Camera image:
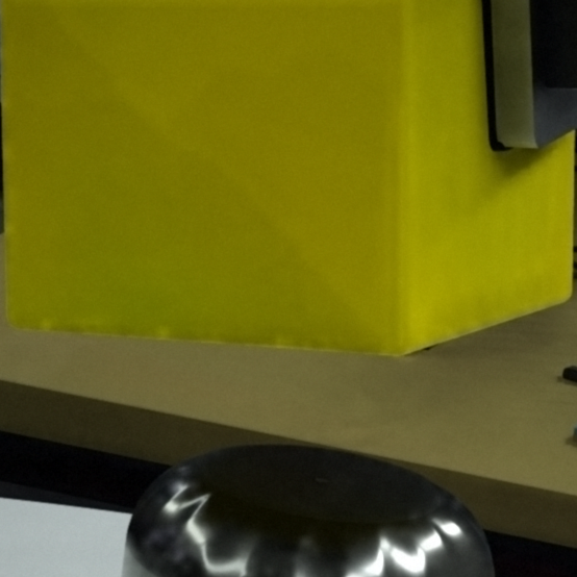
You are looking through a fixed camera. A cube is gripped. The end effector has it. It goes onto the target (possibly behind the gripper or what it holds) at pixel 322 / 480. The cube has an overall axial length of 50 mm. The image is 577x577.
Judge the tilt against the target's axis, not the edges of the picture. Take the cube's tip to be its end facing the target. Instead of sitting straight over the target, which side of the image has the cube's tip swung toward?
Right
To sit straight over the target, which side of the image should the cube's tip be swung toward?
Left
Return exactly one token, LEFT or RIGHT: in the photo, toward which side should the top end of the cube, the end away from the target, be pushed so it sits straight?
RIGHT
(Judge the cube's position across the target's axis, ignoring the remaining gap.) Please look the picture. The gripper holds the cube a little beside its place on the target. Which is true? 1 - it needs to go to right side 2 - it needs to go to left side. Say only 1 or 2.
1
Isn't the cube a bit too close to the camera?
No
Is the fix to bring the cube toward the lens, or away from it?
Toward the lens, 7.2 mm.
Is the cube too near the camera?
No
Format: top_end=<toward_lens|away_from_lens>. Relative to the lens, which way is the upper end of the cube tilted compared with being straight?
top_end=away_from_lens
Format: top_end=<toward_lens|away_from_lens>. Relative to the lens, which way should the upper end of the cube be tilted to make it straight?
top_end=toward_lens
